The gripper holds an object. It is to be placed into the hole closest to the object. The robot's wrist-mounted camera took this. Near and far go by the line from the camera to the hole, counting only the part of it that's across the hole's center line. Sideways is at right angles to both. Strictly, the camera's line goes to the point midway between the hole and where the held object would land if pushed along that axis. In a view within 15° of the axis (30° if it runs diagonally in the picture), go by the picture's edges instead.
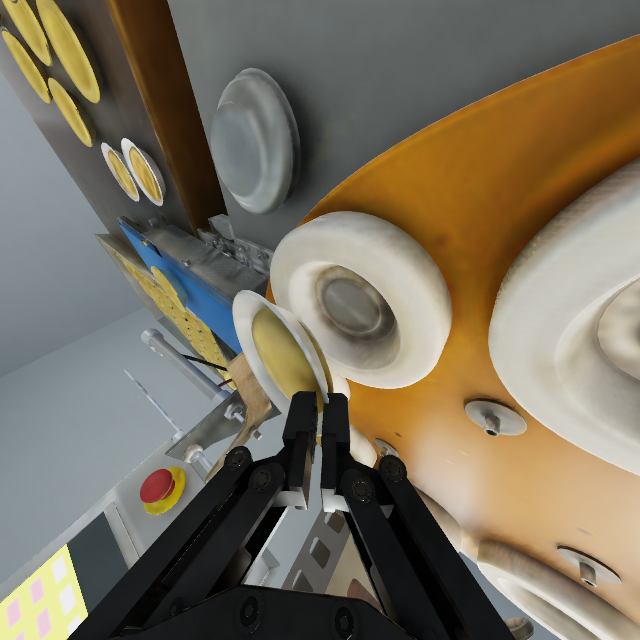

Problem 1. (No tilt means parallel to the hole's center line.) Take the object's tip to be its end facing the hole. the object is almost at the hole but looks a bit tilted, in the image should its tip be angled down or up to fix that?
its tip should be angled up.

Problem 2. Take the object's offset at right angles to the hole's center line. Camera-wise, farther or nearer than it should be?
Farther
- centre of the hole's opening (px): (337, 322)
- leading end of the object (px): (296, 351)
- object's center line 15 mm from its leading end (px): (271, 366)
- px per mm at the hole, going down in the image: 1.8
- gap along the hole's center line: 26 mm
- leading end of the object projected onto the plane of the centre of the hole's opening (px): (326, 322)
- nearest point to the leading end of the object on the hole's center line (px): (307, 353)
